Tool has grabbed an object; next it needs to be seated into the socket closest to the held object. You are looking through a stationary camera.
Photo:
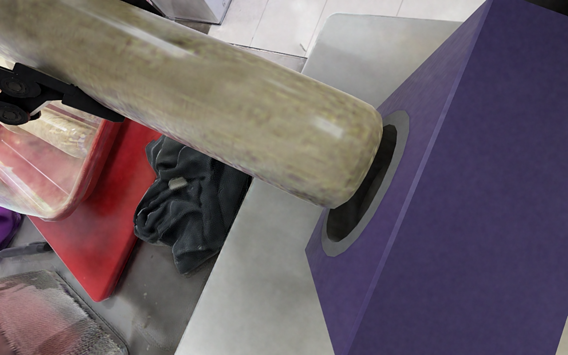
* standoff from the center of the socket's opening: 0.000 m
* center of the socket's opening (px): x=354, y=183
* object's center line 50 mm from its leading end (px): x=254, y=120
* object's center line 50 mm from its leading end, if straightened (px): x=254, y=119
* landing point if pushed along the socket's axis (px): x=360, y=167
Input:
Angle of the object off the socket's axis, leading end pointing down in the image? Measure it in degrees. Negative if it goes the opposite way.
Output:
0
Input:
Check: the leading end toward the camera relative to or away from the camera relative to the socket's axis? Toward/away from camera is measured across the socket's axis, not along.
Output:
away
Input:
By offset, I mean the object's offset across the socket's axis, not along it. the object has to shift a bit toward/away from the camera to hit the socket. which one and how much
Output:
toward, 4 mm
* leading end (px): x=359, y=167
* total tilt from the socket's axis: 0°
